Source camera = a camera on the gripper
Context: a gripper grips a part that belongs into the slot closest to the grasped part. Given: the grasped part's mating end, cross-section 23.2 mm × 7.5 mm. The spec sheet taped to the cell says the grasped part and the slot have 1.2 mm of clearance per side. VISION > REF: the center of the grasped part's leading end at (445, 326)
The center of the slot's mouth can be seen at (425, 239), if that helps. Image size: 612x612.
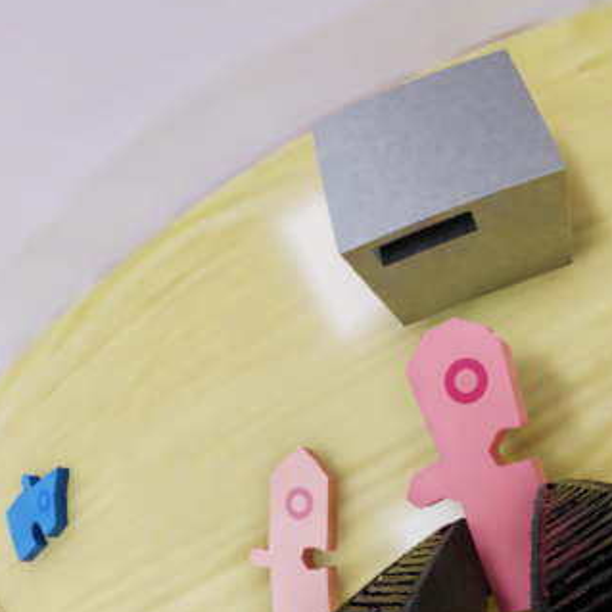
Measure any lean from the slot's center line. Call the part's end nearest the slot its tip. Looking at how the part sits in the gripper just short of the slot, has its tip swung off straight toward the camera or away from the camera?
Its tip has swung 6° toward the camera.

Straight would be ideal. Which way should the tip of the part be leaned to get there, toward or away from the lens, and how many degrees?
Away from the lens, 6°

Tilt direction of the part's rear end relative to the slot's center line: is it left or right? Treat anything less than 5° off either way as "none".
none

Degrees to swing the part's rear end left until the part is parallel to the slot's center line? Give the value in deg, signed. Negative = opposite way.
+1

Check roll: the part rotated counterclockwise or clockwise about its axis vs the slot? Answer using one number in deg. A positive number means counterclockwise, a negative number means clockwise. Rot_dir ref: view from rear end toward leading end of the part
+10
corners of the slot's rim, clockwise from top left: (370, 250), (470, 210), (478, 230), (384, 267)
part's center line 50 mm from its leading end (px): (520, 536)
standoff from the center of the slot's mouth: 24.2 mm
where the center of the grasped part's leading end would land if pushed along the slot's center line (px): (417, 241)
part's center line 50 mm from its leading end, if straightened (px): (517, 537)
